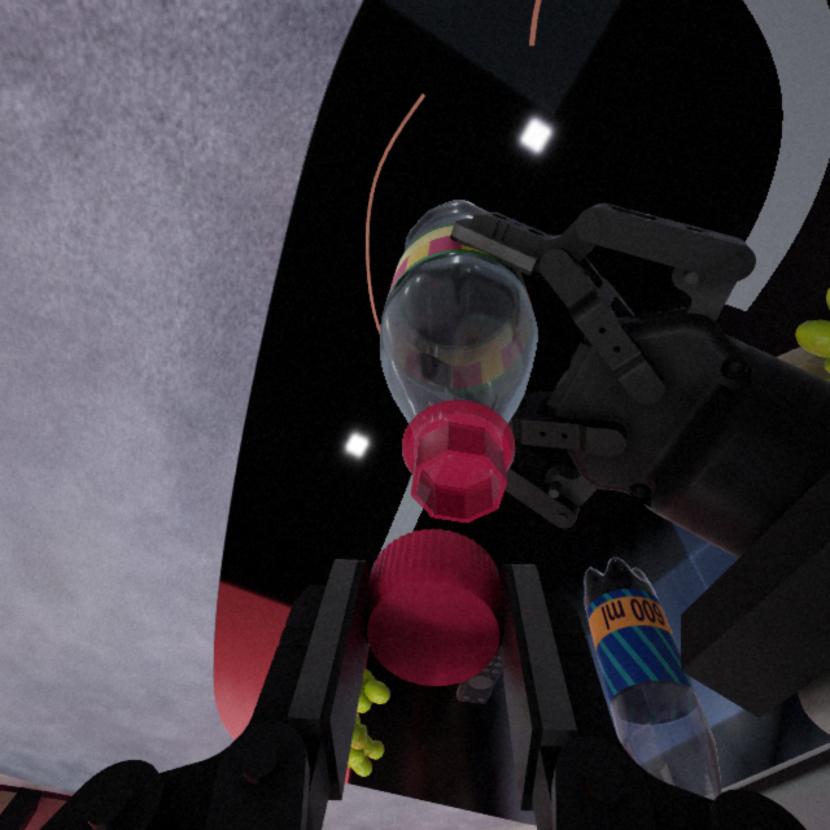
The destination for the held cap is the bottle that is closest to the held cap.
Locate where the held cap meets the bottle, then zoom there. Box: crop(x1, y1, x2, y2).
crop(290, 400, 610, 720)
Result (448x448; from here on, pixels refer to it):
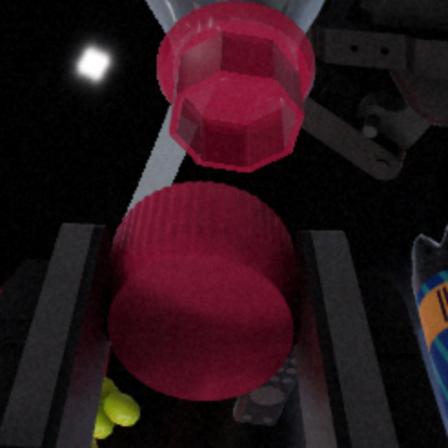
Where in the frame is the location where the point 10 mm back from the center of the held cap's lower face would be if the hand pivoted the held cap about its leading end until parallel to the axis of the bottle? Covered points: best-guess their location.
(200, 312)
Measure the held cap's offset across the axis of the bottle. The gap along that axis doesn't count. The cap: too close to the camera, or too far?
Too far
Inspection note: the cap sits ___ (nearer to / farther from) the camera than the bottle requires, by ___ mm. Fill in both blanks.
Farther from, 11.3 mm
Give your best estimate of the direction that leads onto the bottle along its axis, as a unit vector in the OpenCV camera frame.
[0.06, -0.55, 0.84]
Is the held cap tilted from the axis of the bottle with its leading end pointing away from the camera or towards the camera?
away
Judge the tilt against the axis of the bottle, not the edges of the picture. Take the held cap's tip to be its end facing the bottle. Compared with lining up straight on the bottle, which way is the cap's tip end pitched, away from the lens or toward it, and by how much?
Away from the lens, 12.9°
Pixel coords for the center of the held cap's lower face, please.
(202, 258)
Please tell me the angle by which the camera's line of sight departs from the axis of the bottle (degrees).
41.4
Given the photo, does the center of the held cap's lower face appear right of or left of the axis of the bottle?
left
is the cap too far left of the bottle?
yes
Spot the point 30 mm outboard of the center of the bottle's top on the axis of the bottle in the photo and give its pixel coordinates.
(238, 260)
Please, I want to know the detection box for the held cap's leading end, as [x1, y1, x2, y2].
[112, 181, 293, 329]
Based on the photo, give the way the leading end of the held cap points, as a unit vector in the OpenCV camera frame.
[0.06, -0.34, 0.94]
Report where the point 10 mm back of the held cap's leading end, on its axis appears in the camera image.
(201, 301)
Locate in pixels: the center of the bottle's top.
(235, 124)
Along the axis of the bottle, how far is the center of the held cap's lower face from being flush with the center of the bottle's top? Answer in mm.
21.0 mm
